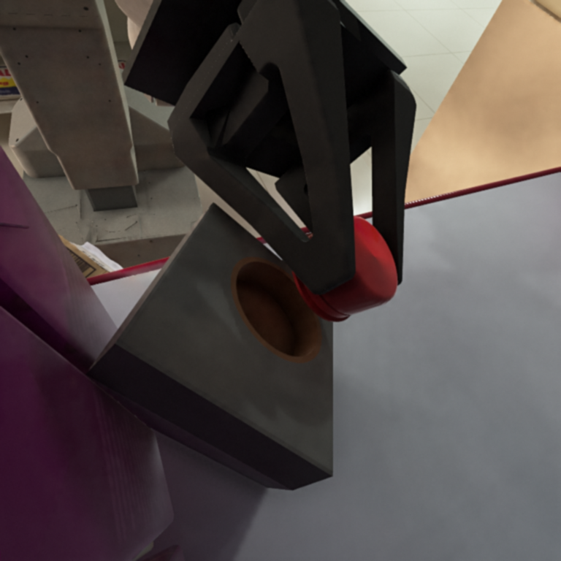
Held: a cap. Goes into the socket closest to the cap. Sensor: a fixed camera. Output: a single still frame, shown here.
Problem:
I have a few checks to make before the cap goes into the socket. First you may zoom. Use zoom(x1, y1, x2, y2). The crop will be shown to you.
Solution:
zoom(180, 200, 410, 430)
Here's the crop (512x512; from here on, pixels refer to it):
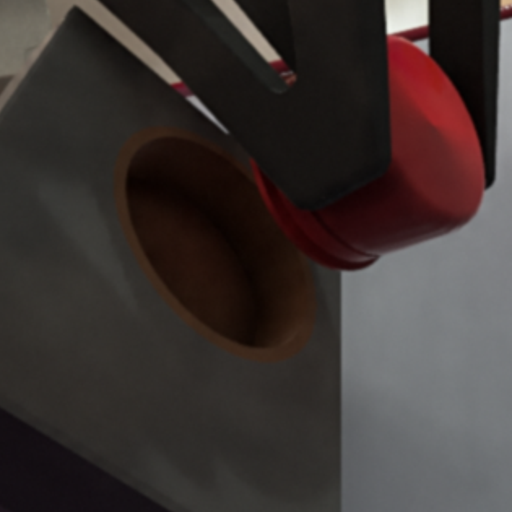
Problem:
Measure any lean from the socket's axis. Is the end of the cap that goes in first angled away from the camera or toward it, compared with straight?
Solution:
away
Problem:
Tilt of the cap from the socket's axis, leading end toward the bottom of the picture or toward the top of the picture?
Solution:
Up
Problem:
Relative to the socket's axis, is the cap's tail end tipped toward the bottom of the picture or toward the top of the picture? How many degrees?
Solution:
Down, 10°
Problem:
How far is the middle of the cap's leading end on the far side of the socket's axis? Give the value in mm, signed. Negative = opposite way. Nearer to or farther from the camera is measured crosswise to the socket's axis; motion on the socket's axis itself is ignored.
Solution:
8.2
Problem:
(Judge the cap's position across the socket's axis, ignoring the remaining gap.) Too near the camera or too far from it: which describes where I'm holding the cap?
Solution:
Too far from it.
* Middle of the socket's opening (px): (223,236)
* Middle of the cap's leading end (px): (319,172)
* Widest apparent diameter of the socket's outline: 245 px
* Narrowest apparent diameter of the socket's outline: 133 px
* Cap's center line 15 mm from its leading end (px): (397,137)
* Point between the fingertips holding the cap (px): (406,200)
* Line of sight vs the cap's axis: 56°
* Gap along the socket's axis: 16.4 mm
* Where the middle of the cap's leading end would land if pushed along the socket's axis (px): (248,225)
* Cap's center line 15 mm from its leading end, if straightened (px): (393,116)
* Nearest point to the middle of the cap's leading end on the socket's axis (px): (296,180)
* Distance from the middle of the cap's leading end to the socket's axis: 8.3 mm
